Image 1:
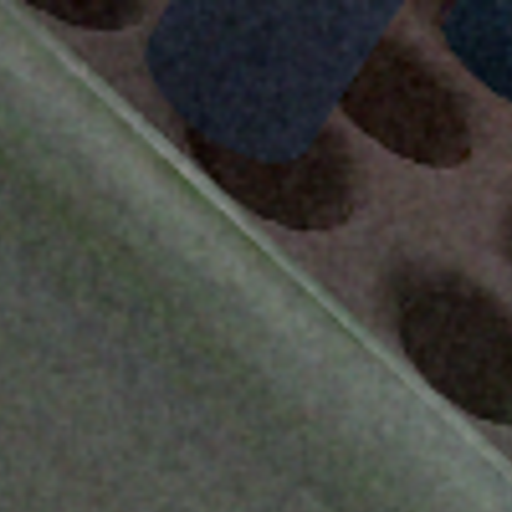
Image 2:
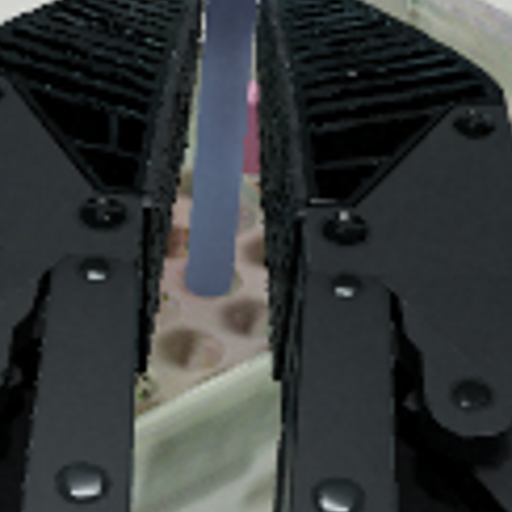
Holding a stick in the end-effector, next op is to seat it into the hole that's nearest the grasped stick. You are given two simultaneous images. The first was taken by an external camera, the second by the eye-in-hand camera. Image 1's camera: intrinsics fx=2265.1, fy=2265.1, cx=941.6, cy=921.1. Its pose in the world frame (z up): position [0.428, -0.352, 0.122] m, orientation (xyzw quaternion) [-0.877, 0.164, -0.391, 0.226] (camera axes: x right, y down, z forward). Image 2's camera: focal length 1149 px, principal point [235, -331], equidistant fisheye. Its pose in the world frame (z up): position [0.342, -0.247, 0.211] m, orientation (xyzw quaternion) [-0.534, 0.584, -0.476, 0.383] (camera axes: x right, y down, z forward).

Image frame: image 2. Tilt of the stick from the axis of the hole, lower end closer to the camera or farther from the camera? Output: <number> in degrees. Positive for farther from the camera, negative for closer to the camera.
-2
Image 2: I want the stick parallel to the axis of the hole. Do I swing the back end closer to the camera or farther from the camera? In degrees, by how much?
closer, 2 deg
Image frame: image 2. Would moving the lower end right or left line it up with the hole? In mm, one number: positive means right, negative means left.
1.8
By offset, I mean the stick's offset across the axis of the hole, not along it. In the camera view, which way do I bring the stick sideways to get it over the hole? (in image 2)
To the right
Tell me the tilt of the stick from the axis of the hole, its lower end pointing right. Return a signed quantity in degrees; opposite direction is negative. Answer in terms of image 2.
0
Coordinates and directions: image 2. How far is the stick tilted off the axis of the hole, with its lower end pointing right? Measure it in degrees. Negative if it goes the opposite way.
0
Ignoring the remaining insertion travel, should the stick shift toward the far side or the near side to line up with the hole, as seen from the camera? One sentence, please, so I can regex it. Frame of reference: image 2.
It should shift toward the far side.
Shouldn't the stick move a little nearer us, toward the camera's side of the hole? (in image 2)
No
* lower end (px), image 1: [230, 93]
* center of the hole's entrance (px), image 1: [271, 164]
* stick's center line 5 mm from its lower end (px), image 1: [277, 17]
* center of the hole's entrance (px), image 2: [218, 280]
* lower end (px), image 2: [208, 282]
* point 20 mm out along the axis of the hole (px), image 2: [224, 201]
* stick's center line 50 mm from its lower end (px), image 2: [227, 56]
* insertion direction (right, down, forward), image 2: [-0.06, 0.97, 0.25]
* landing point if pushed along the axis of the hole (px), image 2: [208, 289]
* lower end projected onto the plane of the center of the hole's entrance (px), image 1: [212, 123]
